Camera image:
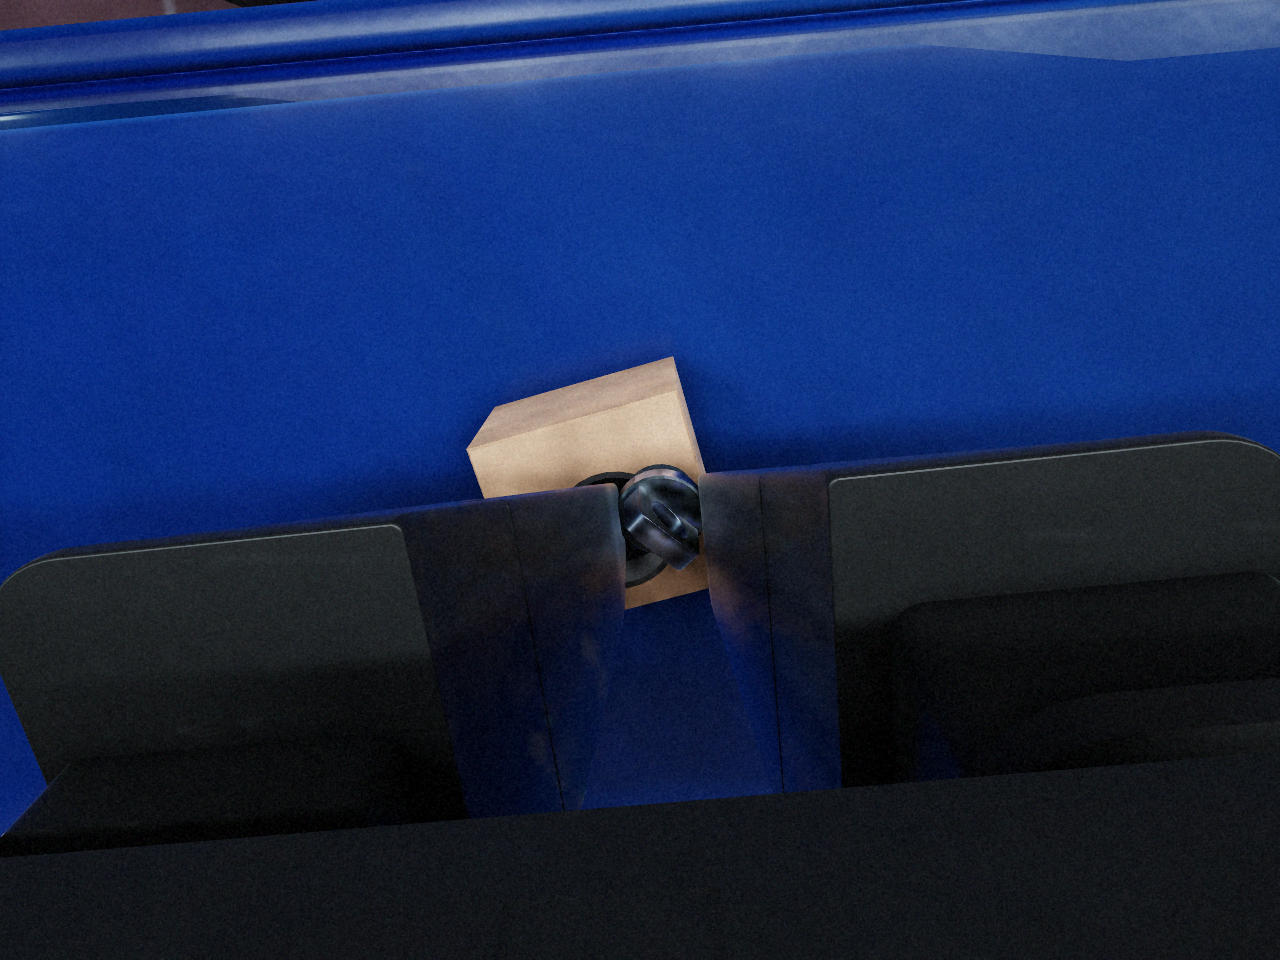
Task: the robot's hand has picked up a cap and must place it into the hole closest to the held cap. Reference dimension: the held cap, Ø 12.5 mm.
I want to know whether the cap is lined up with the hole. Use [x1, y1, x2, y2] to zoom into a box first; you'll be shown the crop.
[480, 270, 850, 640]
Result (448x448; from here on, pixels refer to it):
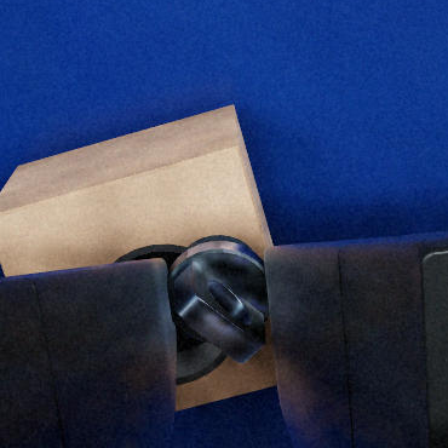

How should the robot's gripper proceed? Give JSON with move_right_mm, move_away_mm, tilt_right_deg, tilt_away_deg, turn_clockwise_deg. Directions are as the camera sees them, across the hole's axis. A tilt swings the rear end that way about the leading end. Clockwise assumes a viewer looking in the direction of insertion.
{"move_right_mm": -6.2, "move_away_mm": 6.8, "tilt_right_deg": -1, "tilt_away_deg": -10, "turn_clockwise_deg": 0}

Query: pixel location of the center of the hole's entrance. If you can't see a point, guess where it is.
x=165, y=316

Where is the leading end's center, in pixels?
x=218, y=271

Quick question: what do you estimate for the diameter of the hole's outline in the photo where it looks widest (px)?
137 px

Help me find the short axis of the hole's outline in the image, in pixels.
126 px

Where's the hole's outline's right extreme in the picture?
x=233, y=318

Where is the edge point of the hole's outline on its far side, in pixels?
x=163, y=379

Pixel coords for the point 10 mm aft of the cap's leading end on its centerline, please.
x=219, y=315

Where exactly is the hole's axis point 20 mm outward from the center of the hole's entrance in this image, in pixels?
x=158, y=386

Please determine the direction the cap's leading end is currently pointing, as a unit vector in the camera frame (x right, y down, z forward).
[0.00, -0.47, 0.88]

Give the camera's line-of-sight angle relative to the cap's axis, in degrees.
29°

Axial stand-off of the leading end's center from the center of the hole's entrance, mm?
2.0 mm

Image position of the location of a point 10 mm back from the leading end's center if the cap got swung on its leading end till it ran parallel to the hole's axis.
x=219, y=301

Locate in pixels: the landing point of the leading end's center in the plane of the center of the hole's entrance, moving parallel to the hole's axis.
x=218, y=266

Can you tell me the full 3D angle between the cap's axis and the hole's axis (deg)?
10°
